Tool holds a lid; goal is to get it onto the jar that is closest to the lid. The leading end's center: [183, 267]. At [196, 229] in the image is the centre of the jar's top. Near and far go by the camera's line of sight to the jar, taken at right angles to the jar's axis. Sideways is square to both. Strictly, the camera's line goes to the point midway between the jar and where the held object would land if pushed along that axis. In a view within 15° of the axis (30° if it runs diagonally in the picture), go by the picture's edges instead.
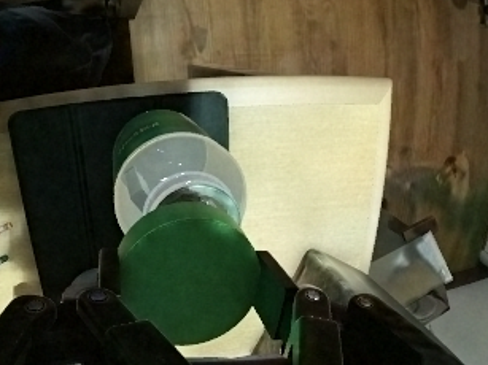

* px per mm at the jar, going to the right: 2.0
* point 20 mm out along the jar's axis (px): [204, 248]
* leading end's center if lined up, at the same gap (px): [211, 261]
